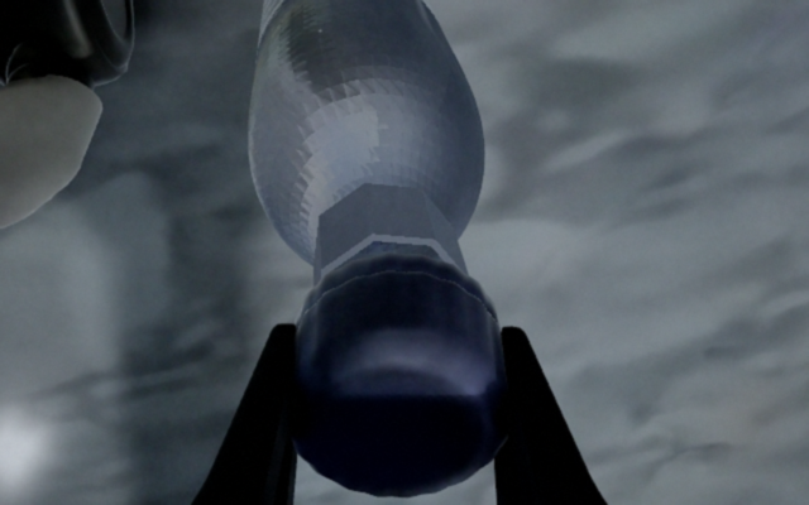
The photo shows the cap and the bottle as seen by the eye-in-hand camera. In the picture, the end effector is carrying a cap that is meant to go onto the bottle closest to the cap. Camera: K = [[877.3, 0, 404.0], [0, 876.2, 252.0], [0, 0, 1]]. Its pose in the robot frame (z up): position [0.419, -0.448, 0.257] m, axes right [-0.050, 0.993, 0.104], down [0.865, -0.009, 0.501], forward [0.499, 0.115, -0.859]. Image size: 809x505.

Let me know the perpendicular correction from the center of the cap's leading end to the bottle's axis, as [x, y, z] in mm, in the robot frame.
[2.8, 0.5, 0.0]
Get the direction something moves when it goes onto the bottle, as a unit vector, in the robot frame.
[0.00, 0.00, -1.00]
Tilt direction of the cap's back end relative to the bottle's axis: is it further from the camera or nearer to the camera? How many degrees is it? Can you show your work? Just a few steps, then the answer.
If it were straight, the cap would be seen about 36° from end-on
It's seen about 40° from end-on
Its back end leans 40 - 36 = 4° further from the camera, so its leading end points nearer to the camera
So: further, 4°
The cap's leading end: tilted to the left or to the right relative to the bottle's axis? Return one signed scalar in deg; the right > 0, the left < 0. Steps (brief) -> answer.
Leading end at (397, 327)
20 mm back along its center line: (398, 413)
If it were straight, that would be at (409, 404)
The difference has a component of 12.4 px to the left
At about 6.61 px/mm, that's 12.4 / 6.61 = 1.9 mm
Its back end leans asin(1.9 / 20) = 5° that way, so its leading end points to the right
So: 5
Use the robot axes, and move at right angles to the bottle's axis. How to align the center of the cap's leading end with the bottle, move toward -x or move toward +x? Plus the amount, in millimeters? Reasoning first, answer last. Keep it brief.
Move to the right ≈ 0.0 mm, along [-0.18, 0.98, 0.00]
Move further from the camera ≈ 2.9 mm, along [0.98, 0.18, 0.00]
x: 0.0 × -0.18 + 2.9 × 0.98 = 2.8 mm
So: +x, 2.8 mm
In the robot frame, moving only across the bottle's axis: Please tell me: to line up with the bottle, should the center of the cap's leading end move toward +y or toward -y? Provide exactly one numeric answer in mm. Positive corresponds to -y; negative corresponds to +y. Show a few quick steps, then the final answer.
Move to the right ≈ 0.0 mm, along [-0.18, 0.98, 0.00]
Move further from the camera ≈ 2.9 mm, along [0.98, 0.18, 0.00]
y: 0.0 × 0.98 + 2.9 × 0.18 = 0.5 mm
So: -0.5
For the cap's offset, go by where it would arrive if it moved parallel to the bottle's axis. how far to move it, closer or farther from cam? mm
farther, 2.9 mm
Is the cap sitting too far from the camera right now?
No
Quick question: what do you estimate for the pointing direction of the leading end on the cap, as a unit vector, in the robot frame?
[-0.10, 0.08, -0.99]
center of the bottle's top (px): (392, 301)
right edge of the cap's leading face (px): (494, 317)
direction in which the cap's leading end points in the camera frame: [-0.02, -0.58, 0.81]
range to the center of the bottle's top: 16.2 cm
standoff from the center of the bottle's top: 12.5 mm
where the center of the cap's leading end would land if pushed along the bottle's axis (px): (390, 288)
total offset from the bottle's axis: 2.9 mm
